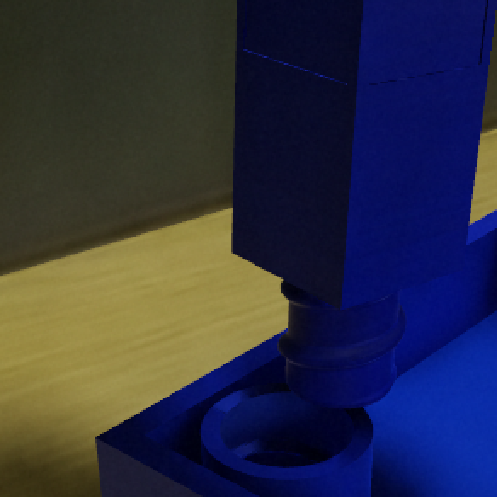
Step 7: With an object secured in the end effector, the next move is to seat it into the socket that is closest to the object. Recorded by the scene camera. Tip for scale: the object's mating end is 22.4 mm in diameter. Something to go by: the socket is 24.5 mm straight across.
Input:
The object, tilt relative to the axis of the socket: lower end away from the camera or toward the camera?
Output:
Toward
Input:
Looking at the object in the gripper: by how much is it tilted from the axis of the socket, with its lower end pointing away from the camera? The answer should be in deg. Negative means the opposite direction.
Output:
-2.8
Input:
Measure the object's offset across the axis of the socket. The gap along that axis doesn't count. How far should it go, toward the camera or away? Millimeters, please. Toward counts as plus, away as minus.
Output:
+11 mm
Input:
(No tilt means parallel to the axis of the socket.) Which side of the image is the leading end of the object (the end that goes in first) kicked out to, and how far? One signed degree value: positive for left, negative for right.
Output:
2.4°
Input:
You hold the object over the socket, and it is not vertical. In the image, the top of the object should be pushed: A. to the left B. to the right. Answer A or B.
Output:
A
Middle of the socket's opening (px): (287,428)
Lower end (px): (339,383)
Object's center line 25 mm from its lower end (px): (348,261)
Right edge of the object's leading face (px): (393,386)
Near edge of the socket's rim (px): (285,467)
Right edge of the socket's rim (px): (354,428)
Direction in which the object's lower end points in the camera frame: [-0.04, 0.88, 0.48]
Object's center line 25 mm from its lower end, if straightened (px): (342,263)
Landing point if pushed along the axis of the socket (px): (338,396)
